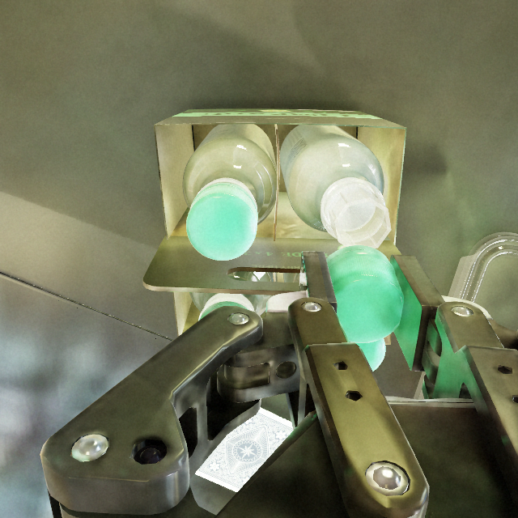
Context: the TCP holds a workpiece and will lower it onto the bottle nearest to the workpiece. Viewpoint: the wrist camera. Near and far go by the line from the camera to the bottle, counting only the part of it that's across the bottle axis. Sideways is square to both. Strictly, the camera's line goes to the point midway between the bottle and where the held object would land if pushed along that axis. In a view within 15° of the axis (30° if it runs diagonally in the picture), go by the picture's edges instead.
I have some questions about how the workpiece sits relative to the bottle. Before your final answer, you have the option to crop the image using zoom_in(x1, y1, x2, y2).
zoom_in(260, 170, 450, 360)
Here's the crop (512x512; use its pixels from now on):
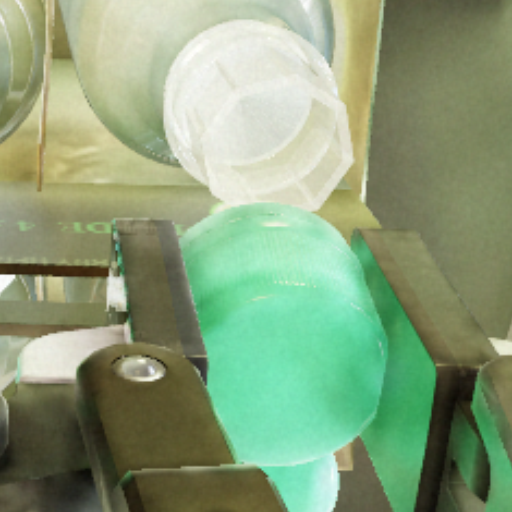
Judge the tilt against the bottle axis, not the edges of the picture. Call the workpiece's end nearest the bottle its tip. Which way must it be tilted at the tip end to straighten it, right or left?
left
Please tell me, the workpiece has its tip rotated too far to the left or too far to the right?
Too far to the right.
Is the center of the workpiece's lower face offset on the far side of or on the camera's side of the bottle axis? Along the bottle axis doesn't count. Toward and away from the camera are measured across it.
Far side
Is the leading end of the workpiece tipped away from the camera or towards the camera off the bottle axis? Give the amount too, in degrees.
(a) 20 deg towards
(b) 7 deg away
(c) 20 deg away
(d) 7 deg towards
d
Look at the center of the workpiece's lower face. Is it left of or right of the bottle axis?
Left
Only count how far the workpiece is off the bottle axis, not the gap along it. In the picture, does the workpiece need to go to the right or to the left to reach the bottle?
It needs to go to the right.
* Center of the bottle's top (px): [277, 150]
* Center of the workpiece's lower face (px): [256, 288]
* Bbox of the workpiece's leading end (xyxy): [157, 201, 357, 369]
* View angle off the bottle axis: 21 deg
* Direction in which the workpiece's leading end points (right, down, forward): [0.03, -0.50, 0.87]
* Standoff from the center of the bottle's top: 15 mm
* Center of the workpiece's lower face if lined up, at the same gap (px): [302, 186]
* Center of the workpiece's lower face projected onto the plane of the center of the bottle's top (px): [235, 244]
